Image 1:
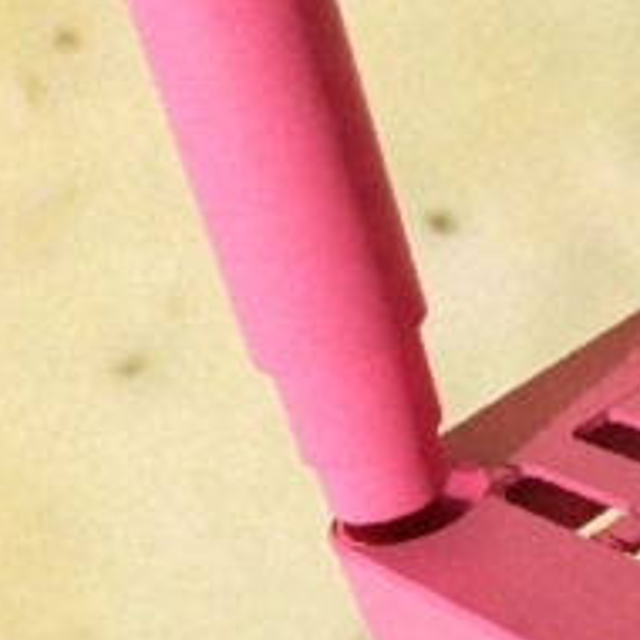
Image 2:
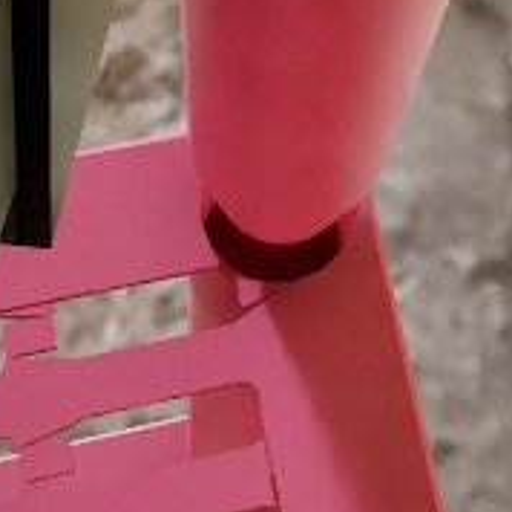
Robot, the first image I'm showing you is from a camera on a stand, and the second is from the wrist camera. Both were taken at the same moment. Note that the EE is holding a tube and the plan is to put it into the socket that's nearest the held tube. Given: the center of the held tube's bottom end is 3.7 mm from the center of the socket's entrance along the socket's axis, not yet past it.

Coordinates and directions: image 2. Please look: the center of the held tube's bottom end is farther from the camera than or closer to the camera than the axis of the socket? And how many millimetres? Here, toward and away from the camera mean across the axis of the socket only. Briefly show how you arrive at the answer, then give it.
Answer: Image 2: lower end at (282, 178), socket at (278, 205)
Image 1: lower end at (388, 488), socket at (414, 502)
Let g be the gap along the axis, d the offset away from image 2's camera, and s the offset to the right in image 2
s ≈ -0.1 mm
In image 2 it looks 3.7 mm out along the axis: 0.28 g + 0.96 d = 3.7
In image 1 it looks 3.1 mm out along the axis: 0.88 g - 0.02 d + 0.47 s = 3.1
Solving: g = 3.6 mm, d = 2.8 mm
Answer: Farther, 2.8 mm
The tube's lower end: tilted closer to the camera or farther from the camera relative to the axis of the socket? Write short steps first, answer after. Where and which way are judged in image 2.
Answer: If it were straight, the tube would be seen about 17° from end-on
It's seen about 14° from end-on
Its upper end leans 17 - 14 = 3° closer to the camera, so its lower end points farther from the camera
Answer: Farther
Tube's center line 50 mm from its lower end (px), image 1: (280, 154)
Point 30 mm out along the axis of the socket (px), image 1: (343, 315)
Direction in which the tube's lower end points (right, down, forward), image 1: [0.23, 0.85, 0.47]
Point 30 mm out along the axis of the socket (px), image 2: (290, 136)
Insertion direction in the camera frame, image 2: [-0.14, 0.43, 0.89]
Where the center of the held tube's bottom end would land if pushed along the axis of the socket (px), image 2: (280, 186)
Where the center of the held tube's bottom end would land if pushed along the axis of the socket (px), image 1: (396, 510)
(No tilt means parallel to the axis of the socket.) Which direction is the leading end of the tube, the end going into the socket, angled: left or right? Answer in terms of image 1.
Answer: left
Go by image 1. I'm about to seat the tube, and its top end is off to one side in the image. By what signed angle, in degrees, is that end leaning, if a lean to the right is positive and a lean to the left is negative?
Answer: 3°
